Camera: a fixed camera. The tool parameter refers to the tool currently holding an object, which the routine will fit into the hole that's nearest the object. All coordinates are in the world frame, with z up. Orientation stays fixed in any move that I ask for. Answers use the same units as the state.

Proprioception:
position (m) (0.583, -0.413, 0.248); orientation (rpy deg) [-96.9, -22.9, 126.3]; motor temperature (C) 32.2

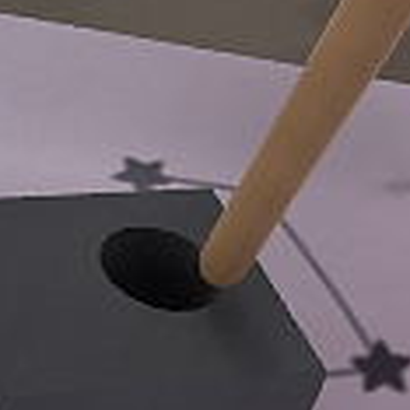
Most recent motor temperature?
32.2 C

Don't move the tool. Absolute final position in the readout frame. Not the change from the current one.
(0.583, -0.413, 0.248)
